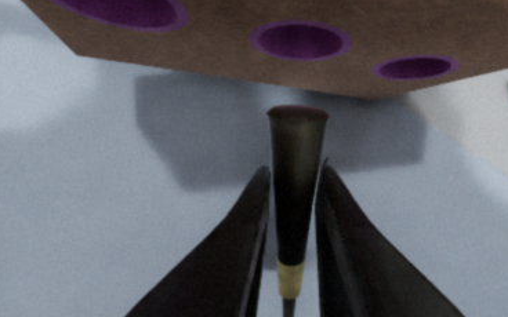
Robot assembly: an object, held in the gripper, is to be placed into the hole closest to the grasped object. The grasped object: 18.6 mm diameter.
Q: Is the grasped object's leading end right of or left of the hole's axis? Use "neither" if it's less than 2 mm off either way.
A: neither

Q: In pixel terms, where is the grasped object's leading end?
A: (298, 107)

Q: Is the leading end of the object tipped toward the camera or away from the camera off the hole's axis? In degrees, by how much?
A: toward, 18°

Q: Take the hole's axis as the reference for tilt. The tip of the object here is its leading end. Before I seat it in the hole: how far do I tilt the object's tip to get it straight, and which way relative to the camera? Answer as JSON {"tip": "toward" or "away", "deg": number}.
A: {"tip": "away", "deg": 18}

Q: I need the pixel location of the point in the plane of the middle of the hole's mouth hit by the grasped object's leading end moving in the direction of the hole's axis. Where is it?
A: (300, 43)

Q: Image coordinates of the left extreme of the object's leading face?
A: (268, 105)

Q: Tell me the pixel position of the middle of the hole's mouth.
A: (300, 44)

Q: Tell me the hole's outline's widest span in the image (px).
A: 85 px

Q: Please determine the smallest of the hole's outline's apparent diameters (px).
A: 34 px

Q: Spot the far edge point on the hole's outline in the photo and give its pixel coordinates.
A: (300, 58)

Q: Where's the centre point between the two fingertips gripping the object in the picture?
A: (294, 177)

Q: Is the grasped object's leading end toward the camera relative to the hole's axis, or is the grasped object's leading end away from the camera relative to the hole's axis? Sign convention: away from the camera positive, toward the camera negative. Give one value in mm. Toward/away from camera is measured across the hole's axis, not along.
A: -1

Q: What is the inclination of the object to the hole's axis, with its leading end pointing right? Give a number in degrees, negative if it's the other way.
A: 1

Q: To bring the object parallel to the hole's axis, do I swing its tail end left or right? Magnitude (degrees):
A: right, 1°

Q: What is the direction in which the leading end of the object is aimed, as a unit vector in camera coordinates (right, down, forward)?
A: [0.06, -0.91, -0.41]

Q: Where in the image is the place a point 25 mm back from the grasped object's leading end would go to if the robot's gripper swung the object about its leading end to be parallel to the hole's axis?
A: (295, 192)
